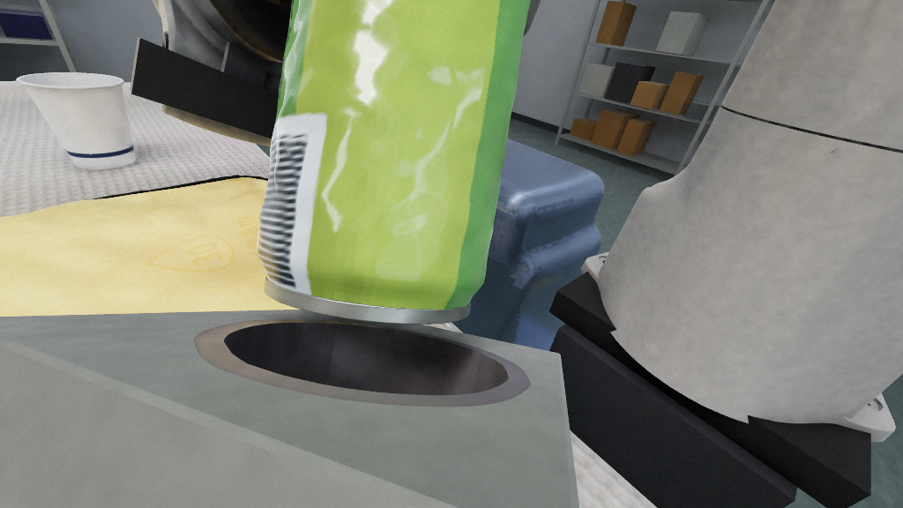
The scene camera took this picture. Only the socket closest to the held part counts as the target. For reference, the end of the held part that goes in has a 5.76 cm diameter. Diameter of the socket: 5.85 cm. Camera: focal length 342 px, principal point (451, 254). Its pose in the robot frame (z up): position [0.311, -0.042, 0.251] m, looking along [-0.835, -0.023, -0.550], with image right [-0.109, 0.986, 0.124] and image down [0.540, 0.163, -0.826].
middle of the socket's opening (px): (378, 348)
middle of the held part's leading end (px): (373, 297)
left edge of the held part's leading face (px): (269, 284)
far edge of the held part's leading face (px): (377, 284)
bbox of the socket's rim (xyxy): [224, 322, 507, 395]
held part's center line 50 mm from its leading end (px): (401, 110)
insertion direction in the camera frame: [-0.16, 0.98, -0.09]
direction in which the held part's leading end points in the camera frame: [-0.16, 0.99, 0.03]
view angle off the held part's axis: 80°
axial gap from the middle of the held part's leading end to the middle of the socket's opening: 9.9 mm
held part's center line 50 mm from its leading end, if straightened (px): (406, 120)
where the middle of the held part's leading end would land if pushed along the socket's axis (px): (366, 334)
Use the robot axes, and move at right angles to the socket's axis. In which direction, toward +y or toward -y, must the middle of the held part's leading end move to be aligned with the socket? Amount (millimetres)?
+y, 6.3 mm
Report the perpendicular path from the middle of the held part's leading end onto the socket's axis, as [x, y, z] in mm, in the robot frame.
[10.8, 6.3, 8.6]
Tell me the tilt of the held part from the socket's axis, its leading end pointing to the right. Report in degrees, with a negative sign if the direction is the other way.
2
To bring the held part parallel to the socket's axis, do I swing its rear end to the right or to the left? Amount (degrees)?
right, 2°
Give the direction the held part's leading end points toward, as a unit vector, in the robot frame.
[0.53, 0.01, -0.85]
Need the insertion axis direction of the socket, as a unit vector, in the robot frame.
[0.62, 0.00, -0.78]
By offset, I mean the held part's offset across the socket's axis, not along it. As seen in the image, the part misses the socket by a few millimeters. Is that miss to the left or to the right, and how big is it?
To the left, 3.3 mm
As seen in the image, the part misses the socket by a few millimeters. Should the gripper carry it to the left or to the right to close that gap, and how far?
To the right, 3.3 mm
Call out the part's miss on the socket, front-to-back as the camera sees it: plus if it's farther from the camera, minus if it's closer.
+14.8 mm
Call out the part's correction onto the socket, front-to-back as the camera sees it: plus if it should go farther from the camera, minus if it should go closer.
-14.8 mm
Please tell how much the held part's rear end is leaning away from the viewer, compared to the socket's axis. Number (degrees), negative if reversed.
-7
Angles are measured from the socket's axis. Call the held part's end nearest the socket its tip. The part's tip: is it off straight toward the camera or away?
Away, by 7°.
